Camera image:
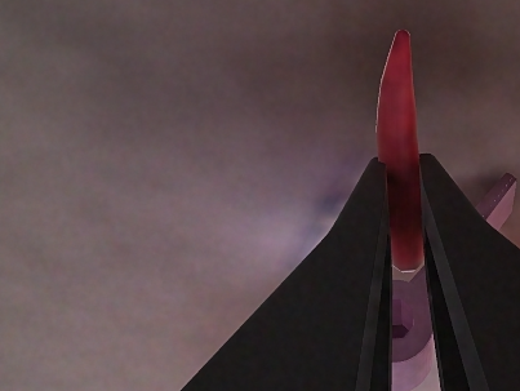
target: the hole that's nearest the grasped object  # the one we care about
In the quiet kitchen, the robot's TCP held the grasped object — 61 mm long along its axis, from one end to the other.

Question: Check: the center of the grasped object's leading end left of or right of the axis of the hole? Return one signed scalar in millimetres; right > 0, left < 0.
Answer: 4.1

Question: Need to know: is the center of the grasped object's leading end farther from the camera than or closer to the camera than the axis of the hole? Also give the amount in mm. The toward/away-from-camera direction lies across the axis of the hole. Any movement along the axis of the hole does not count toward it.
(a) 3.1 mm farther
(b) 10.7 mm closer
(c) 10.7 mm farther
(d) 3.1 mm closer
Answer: d

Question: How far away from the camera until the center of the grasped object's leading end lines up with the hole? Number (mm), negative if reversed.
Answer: 3.1

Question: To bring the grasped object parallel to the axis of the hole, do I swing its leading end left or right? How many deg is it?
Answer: 1 deg left

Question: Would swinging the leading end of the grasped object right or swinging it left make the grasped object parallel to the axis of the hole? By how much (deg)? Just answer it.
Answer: 1 deg left

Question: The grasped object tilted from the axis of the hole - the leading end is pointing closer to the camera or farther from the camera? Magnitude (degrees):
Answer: 12 deg closer

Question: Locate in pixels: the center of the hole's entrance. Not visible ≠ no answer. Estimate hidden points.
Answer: (394, 318)

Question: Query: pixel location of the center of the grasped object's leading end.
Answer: (407, 266)

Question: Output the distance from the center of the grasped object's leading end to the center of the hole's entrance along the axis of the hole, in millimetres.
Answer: 31.1

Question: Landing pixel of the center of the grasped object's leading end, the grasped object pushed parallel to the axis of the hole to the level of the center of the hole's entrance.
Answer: (410, 329)

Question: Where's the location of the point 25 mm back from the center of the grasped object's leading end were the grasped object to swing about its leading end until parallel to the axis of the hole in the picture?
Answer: (405, 199)

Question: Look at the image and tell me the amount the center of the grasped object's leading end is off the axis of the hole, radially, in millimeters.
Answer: 5.1
